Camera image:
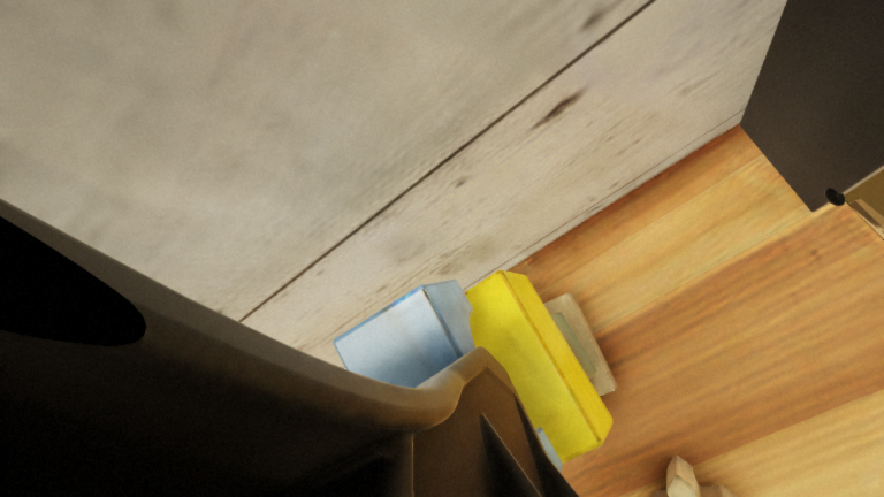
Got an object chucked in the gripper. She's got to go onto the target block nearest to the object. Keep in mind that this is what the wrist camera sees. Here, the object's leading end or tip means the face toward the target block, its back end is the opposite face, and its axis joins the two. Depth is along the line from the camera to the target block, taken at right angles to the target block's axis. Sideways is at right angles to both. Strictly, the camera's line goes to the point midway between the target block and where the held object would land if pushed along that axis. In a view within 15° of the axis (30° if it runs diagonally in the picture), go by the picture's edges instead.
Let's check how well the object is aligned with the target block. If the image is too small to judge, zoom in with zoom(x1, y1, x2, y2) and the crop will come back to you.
zoom(260, 117, 640, 497)
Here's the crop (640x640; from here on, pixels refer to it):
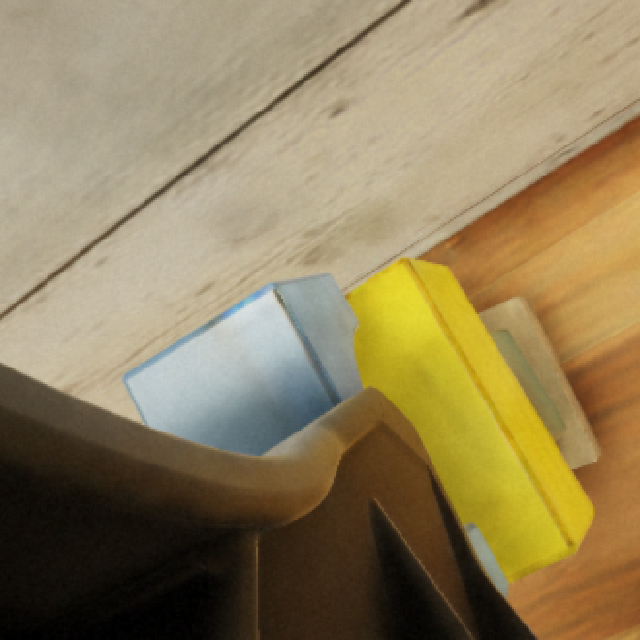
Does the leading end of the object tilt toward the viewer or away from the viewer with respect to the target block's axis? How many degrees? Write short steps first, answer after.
Leading end at (347, 458)
10 mm back along its center line: (330, 476)
If it were straight, that would be at (322, 468)
The difference has a component of 4.3 px toward the viewer
At about 5.4 px/mm, that's 4.3 / 5.4 = 0.8 mm
Its back end leans asin(0.8 / 10) = 5° that way, so its leading end points away from the viewer
Answer: away, 5 degrees
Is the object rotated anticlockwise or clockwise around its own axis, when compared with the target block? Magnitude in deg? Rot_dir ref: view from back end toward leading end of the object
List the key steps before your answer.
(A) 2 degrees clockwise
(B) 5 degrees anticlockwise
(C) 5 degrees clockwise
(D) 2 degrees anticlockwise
Across its leading end, its midline runs from (265, 309) to (435, 619)
Matched to the target block, that would run from (261, 312) to (440, 617)
So it's rolled about 2° clockwise
Answer: A
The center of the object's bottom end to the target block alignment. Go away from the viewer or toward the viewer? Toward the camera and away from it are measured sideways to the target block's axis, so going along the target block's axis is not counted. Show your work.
Leading end at (347, 458), target block at (419, 428)
Gap along the axis ≈ 12.7 mm
Pushed straight on, it lands at (373, 447)
Its miss has a component of 49.6 px away from the viewer
Scale that way ≈ 4.88 px/mm
Offset = 49.6 / 4.88 = 10.2 mm
Answer: toward
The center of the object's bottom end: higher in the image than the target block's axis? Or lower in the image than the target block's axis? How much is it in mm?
lower, 0.2 mm
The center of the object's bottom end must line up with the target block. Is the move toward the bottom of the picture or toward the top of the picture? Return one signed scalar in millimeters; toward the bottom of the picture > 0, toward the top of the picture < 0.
-0.2
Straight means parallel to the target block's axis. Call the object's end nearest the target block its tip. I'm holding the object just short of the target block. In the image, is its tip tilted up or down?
Up
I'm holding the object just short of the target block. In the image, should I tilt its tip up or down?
Down
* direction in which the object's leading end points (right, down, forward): [0.32, 0.01, 0.95]
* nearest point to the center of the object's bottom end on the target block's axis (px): (396, 438)
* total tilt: 11 degrees
